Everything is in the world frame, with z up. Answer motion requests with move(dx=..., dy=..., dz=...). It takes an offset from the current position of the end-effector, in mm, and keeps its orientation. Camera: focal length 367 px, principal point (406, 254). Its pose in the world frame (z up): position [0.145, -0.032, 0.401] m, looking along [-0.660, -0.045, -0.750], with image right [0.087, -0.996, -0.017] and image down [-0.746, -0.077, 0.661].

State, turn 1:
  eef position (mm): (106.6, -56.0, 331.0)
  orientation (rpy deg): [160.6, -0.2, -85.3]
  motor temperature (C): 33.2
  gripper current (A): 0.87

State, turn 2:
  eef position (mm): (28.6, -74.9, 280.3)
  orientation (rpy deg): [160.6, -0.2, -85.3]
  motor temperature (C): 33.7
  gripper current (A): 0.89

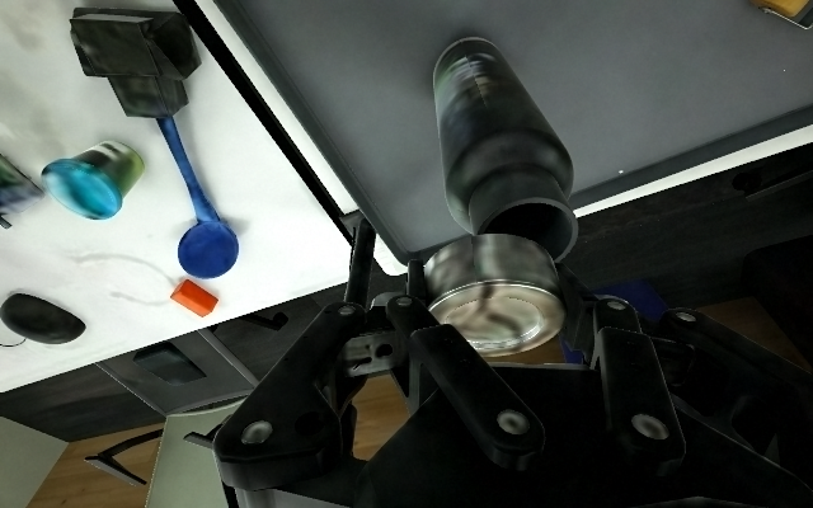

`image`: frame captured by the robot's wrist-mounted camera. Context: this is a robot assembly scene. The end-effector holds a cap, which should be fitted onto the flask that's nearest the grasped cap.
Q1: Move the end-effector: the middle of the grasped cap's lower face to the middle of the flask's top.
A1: move(dx=3.7, dy=-22.0, dz=-24.3)
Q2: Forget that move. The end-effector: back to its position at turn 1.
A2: move(dx=78.0, dy=18.9, dz=50.7)
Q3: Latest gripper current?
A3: 0.89 A
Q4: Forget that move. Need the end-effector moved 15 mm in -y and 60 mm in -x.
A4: move(dx=-60.0, dy=-15.0, dz=0.0)
